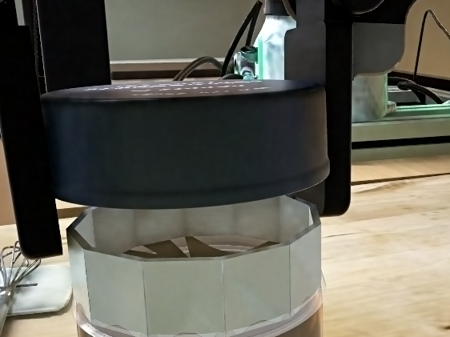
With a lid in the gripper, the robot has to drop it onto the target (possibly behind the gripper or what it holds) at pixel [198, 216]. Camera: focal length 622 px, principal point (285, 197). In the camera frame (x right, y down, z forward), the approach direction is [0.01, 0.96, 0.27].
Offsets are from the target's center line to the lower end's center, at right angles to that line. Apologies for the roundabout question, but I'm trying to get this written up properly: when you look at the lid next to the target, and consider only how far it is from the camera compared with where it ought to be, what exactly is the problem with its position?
It's too far from the camera
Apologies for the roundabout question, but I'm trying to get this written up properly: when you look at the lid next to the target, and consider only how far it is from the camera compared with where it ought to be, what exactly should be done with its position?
Move it closer to the camera
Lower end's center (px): (191, 174)
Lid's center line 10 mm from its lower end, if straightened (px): (188, 121)
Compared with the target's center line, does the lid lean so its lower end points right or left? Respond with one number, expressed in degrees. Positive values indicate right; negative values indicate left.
0.7
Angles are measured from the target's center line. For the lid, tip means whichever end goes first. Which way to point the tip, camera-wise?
Away from the camera.
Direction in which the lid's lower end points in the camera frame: [0.03, 0.97, 0.24]
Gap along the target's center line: 6.8 mm
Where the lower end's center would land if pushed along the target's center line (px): (193, 209)
